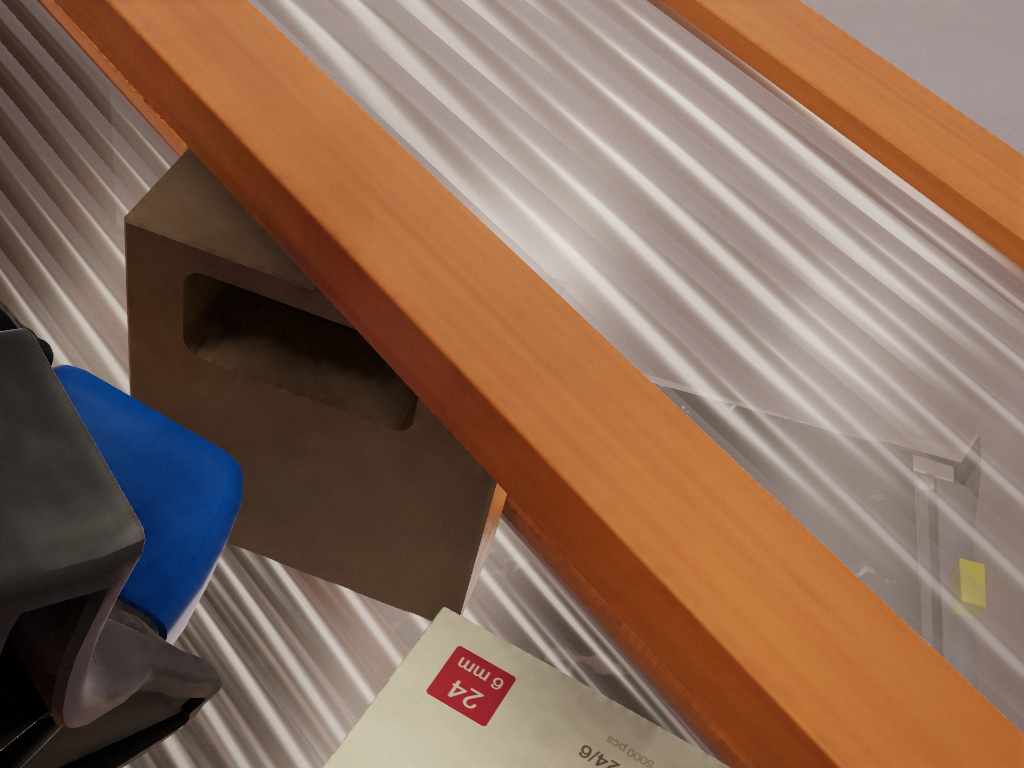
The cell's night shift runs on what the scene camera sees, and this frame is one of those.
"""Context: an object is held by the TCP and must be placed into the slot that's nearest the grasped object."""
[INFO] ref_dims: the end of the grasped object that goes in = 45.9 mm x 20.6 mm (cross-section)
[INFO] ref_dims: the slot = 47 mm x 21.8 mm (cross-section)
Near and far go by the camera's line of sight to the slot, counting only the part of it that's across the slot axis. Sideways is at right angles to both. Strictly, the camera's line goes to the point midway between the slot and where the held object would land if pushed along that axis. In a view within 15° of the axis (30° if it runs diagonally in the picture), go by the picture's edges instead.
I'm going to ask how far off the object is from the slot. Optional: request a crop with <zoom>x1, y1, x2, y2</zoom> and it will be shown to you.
<zoom>0, 90, 620, 710</zoom>
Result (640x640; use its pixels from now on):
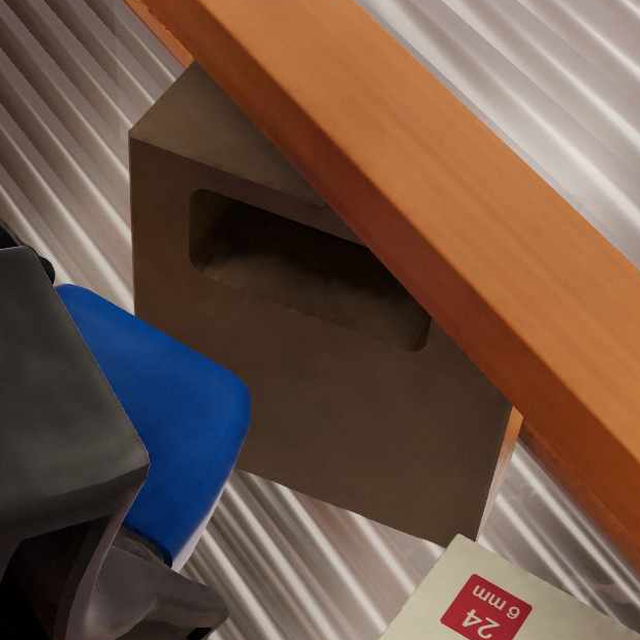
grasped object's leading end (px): (152, 358)
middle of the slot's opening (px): (309, 272)
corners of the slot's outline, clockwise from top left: (189, 182), (440, 274), (423, 357), (188, 270)
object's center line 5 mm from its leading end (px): (136, 377)
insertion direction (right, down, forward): [0.30, -0.64, 0.71]
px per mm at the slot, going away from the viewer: 3.7
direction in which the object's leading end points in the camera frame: [0.32, -0.61, 0.73]
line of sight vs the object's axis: 54°
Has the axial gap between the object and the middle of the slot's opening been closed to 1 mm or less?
no
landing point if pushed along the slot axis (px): (226, 258)
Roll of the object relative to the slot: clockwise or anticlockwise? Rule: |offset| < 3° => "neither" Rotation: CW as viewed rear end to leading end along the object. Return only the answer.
clockwise
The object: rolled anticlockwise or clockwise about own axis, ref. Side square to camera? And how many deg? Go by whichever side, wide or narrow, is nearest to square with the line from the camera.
anticlockwise, 13°
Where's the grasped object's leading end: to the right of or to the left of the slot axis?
left
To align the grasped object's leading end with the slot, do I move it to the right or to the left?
right
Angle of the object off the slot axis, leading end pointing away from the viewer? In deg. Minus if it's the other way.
+1
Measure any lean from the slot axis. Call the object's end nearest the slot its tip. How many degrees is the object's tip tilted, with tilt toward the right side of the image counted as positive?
2°
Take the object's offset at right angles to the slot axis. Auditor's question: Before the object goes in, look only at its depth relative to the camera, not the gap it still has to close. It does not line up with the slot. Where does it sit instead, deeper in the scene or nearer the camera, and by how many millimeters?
Deeper in the scene, 9.7 mm
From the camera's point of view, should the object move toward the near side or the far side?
Toward the near side.
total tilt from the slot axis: 3°
